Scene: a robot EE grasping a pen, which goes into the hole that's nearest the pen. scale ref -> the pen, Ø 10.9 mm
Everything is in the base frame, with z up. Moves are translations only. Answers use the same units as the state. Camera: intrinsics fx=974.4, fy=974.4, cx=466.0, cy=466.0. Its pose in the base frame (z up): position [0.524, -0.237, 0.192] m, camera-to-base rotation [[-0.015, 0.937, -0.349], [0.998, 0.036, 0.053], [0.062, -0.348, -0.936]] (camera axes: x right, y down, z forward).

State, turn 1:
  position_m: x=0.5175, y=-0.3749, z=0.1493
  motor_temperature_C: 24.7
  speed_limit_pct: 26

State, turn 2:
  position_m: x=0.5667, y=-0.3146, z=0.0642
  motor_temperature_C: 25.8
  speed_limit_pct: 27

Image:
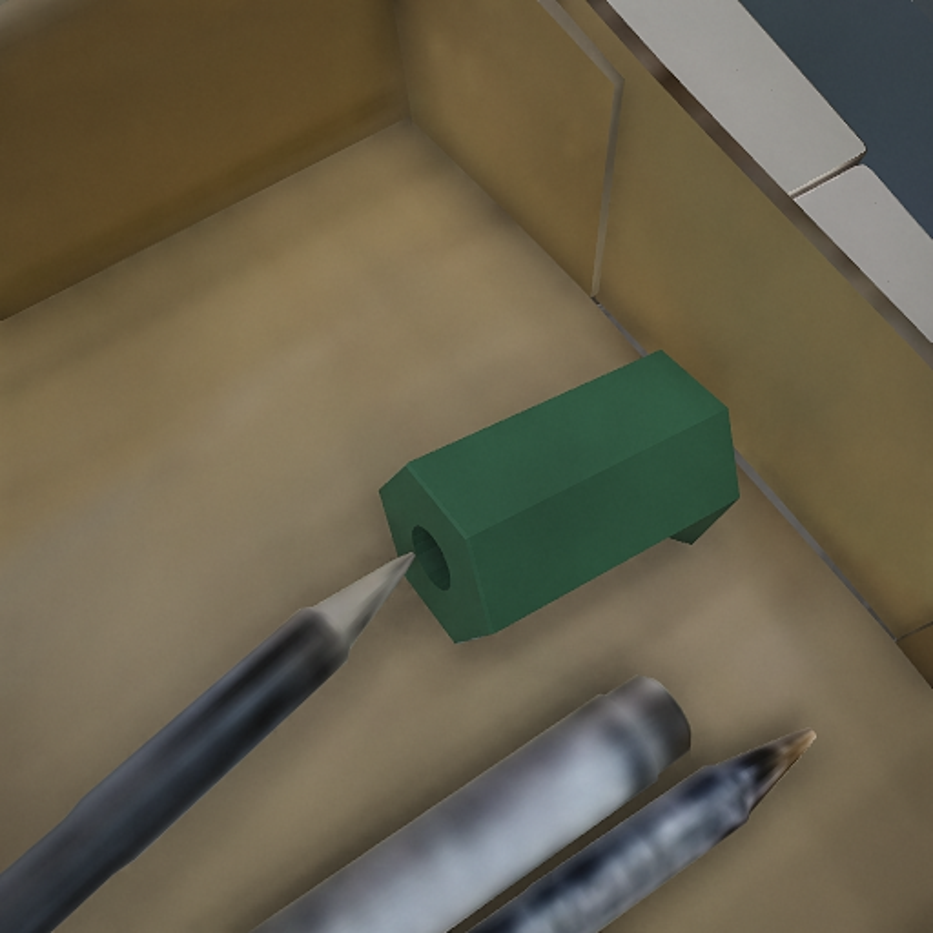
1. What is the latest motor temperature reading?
25.8 C
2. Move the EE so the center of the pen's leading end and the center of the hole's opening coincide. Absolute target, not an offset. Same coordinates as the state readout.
x=0.5682, y=-0.3116, z=0.0679
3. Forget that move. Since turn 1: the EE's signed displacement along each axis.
x=0.0492, y=0.0603, z=-0.0851
